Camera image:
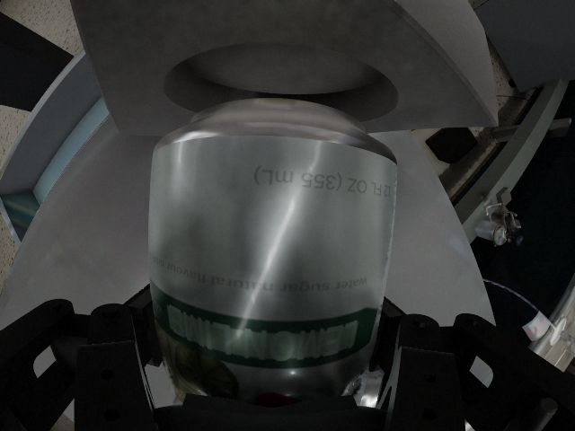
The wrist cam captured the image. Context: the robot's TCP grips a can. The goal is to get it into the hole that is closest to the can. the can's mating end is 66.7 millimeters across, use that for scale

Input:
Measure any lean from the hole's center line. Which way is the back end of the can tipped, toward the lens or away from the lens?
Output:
Toward the lens
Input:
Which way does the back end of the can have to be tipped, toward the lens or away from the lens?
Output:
Away from the lens
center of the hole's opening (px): [279, 100]
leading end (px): [277, 128]
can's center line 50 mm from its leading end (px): [267, 299]
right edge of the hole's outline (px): [387, 114]
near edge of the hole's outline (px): [284, 42]
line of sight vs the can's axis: 73°
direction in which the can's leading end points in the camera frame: [0.06, -1.00, -0.05]
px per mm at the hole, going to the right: 3.4
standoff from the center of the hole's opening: 9 mm
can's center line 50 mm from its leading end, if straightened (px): [268, 293]
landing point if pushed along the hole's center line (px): [279, 99]
